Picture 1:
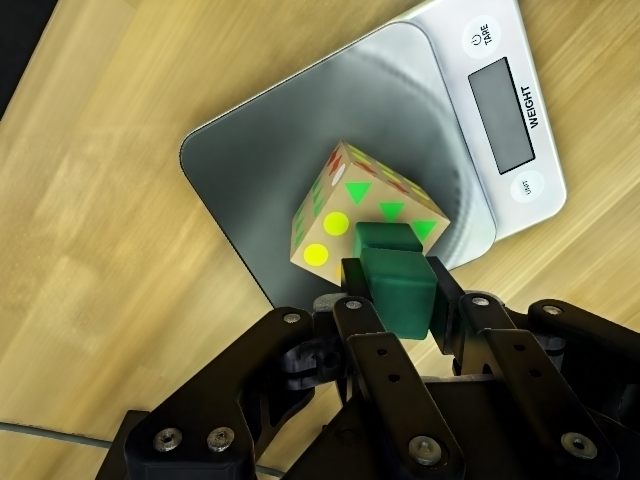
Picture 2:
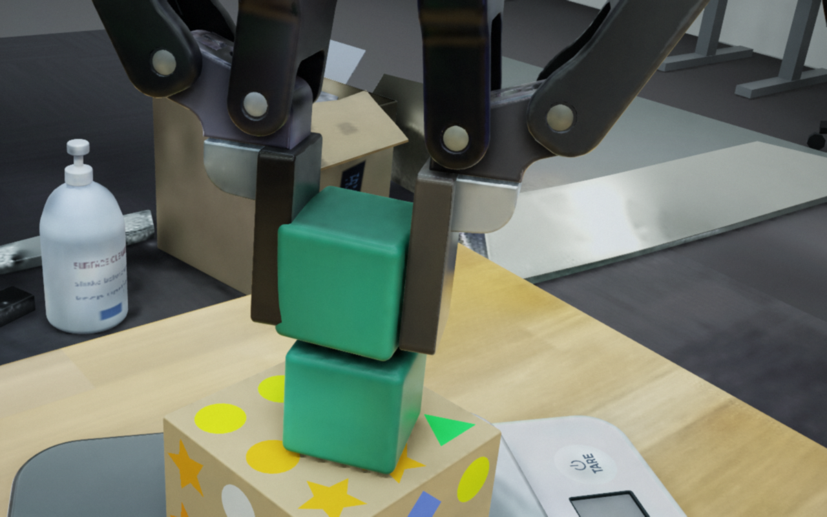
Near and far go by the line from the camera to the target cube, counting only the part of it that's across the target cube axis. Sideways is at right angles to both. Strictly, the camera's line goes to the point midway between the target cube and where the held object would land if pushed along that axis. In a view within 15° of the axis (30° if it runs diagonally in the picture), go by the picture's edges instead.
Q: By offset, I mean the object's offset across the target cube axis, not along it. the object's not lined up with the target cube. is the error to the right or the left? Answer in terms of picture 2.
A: to the left

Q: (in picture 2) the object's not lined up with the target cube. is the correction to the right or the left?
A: to the right

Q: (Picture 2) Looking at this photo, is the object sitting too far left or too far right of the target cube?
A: It's sitting too far left.

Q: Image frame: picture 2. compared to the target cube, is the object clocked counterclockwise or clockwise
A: clockwise

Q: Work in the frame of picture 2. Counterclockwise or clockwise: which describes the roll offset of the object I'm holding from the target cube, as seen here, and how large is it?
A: Clockwise, 4°.

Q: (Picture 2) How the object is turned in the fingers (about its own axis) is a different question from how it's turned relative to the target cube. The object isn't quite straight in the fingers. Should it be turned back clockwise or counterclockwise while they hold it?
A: It should be turned back counterclockwise, 7 degrees.

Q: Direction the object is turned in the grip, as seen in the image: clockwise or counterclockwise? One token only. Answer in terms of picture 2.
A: clockwise
